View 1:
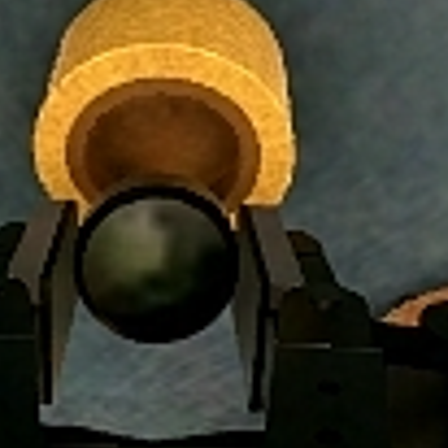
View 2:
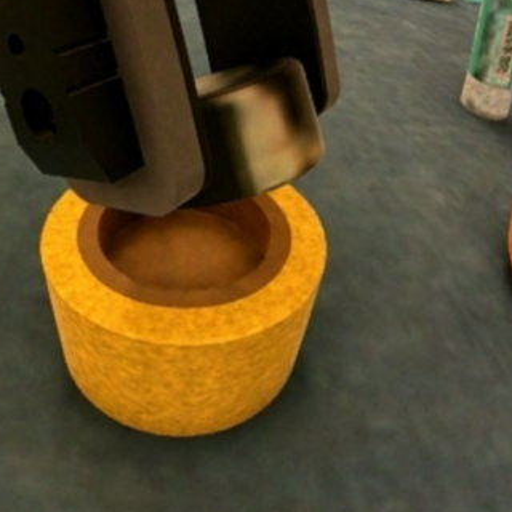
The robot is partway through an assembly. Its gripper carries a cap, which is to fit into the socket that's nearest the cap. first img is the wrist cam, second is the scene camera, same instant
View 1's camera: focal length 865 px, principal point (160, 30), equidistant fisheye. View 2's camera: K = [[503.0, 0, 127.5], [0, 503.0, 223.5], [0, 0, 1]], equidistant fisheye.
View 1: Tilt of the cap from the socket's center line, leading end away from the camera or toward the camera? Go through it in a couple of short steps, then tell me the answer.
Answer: Leading end at (156, 246)
10 mm back along its center line: (155, 260)
If it were straight, that would be at (153, 282)
The difference has a component of 17.9 px toward the camera
At about 3.94 px/mm, that's 17.9 / 3.94 = 4.5 mm
Its tail end leans asin(4.5 / 10) = 27° that way, so its leading end points away from the camera
So: Away
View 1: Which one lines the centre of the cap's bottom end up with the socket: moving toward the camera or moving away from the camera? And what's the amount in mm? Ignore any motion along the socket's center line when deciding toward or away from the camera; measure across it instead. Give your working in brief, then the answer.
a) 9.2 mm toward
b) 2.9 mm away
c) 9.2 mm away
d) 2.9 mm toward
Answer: View 1: leading end at (156, 246), socket at (163, 160)
View 2: leading end at (230, 173), socket at (184, 226)
Let g be the gap along the axis, d the offset away from view 1's camera, and s the offset to the right in view 1
s ≈ 0.3 mm
In view 1 it looks 16.6 mm out along the axis: 0.59 g + 0.8 d = 16.6
In view 2 it looks 8.2 mm out along the axis: 0.77 g - 0.43 d + 0.48 s = 8.2
Solving: g = 15.6 mm, d = 9.2 mm
So: a
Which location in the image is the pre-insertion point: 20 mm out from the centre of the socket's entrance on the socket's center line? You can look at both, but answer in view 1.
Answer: (157, 225)
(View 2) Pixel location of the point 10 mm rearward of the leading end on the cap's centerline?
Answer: (209, 112)
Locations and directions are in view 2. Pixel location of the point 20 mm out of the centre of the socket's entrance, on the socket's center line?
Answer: (185, 129)
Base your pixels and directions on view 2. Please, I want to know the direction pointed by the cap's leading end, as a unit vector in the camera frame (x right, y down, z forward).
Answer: [0.35, 0.89, 0.30]
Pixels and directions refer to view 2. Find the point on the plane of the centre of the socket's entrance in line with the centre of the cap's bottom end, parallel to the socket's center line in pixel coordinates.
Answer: (223, 248)
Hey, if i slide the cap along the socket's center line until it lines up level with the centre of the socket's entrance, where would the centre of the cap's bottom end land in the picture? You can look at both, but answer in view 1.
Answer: (161, 195)
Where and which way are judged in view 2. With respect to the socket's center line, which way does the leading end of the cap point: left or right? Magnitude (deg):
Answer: Right, 21°
